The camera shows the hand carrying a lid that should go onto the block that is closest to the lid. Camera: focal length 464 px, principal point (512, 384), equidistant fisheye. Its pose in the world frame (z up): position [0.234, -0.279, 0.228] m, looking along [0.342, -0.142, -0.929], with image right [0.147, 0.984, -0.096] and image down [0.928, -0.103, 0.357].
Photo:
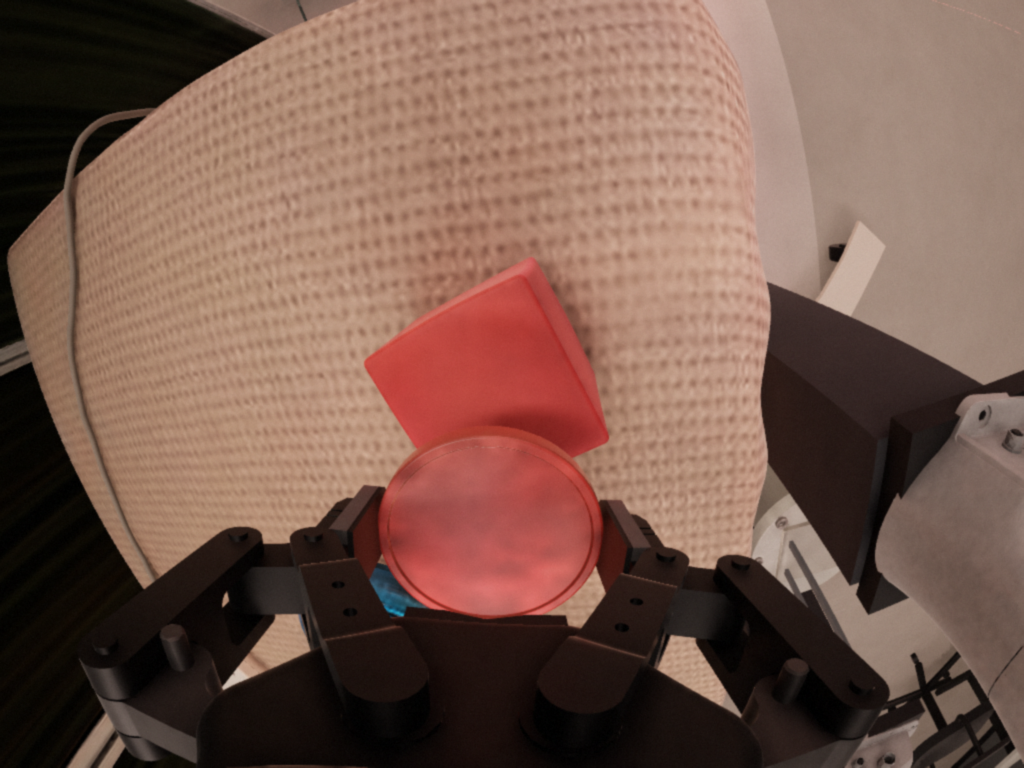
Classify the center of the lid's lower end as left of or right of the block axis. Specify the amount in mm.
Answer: right, 14.3 mm
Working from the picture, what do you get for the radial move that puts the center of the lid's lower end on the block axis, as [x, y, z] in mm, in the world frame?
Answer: [-28.1, -3.3, 0.0]
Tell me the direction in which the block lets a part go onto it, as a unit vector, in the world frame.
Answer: [0.00, 0.00, -1.00]
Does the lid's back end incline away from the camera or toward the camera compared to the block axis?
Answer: toward
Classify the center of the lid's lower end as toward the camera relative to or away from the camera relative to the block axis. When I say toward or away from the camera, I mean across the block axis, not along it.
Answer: away
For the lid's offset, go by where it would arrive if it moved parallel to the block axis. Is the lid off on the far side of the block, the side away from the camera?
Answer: Yes
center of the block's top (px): (483, 402)
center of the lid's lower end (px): (490, 528)
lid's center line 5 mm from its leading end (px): (490, 536)
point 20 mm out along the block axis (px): (474, 426)
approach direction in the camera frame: [0.10, -0.36, 0.93]
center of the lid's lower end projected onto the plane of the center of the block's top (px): (503, 466)
